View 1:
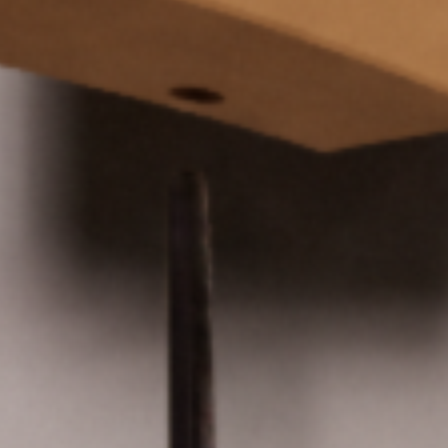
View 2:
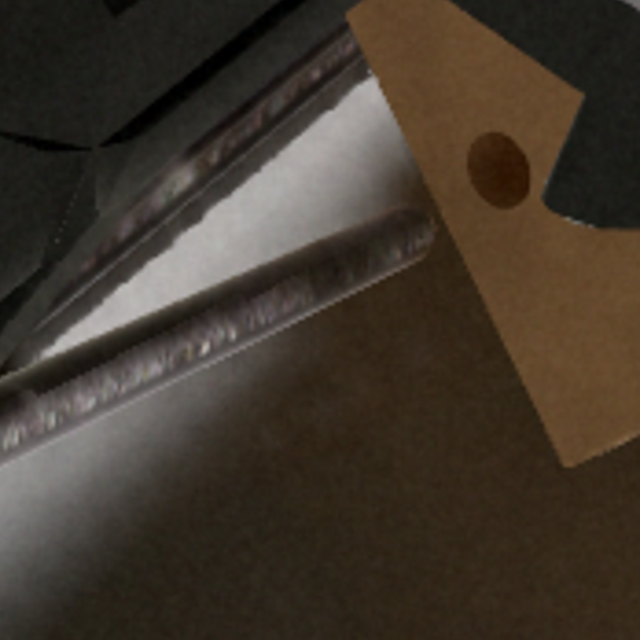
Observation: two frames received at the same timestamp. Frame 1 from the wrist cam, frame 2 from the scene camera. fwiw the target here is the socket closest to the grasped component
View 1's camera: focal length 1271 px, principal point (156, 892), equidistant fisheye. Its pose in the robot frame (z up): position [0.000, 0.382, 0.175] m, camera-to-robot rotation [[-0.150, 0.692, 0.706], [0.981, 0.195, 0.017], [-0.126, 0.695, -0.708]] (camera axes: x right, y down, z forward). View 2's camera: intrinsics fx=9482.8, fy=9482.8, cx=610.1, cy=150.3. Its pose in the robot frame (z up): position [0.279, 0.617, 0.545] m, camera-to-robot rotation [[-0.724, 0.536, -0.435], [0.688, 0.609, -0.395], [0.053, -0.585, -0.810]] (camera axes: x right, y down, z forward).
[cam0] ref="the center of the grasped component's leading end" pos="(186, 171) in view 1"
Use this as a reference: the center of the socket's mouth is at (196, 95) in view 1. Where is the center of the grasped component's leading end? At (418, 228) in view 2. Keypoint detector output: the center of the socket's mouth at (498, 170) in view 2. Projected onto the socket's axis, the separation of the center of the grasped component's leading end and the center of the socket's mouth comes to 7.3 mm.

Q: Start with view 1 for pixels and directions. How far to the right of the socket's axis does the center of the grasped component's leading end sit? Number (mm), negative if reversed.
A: 0.2

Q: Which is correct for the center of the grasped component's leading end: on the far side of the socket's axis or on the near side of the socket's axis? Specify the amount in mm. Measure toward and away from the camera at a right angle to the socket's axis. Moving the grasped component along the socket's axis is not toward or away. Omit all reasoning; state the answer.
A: Far side, 2.2 mm

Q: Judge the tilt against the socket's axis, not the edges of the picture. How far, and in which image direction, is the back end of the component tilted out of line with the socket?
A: 9° to the right

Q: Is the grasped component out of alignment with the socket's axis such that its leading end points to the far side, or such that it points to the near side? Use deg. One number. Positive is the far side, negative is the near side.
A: 14

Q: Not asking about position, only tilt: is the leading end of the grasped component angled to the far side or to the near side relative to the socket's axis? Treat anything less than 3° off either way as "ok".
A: Far side
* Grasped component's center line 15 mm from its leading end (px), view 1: (189, 315)
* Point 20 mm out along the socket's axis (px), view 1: (164, 295)
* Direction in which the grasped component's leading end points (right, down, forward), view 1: [-0.01, -0.99, -0.10]
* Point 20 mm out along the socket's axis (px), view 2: (304, 255)
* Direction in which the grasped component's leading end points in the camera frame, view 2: [0.37, -0.17, 0.91]
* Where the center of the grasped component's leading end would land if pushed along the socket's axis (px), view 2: (487, 197)
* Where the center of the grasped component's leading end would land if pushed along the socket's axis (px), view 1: (197, 101)
